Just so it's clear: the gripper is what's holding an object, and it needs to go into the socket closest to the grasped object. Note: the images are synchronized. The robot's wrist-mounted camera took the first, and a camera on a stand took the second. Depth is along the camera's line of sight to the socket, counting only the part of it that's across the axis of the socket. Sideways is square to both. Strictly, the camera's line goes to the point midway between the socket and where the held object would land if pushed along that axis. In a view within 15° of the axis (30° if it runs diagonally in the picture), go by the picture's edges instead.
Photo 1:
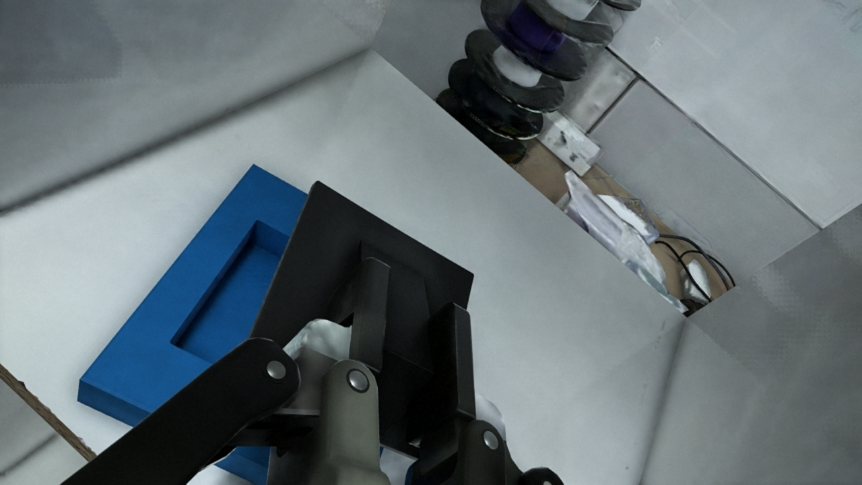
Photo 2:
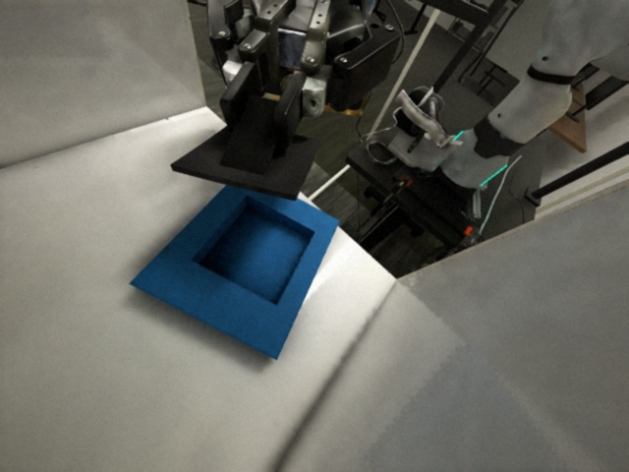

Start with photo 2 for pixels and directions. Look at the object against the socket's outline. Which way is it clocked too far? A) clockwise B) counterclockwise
B

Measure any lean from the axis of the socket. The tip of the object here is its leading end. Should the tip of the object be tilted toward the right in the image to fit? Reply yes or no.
no

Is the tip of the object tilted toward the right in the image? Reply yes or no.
yes

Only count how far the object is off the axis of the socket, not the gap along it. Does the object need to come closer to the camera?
Yes.

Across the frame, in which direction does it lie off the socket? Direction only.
left

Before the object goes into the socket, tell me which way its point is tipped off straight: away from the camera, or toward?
Toward
